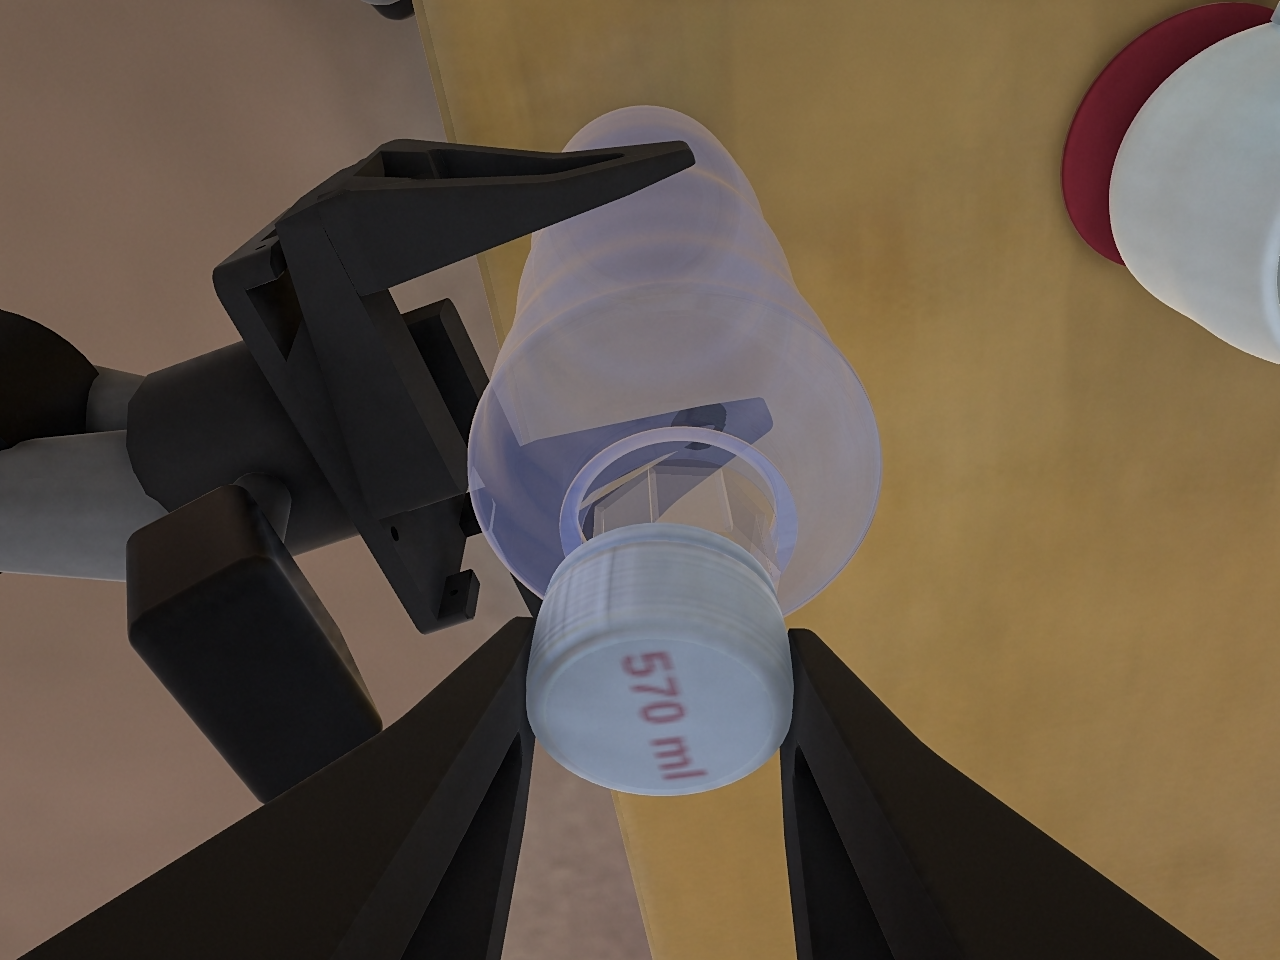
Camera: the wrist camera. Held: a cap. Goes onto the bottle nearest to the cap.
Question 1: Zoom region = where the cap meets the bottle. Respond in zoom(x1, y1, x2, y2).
zoom(510, 410, 900, 800)
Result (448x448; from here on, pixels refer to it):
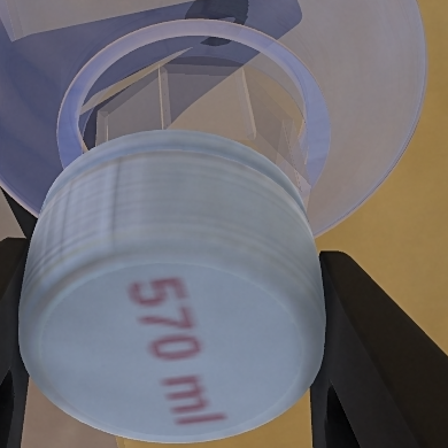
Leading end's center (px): [173, 232]
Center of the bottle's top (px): [200, 217]
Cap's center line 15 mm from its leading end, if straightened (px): [179, 320]
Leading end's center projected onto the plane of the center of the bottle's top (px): [172, 218]

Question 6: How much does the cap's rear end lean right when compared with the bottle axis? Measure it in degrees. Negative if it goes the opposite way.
-4

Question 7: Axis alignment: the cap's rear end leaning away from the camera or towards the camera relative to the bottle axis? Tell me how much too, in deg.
Away, 5 degrees

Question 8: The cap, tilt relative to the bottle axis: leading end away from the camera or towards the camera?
Towards

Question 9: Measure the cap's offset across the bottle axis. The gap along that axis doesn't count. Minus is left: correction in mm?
3 mm

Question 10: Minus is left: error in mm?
-3 mm
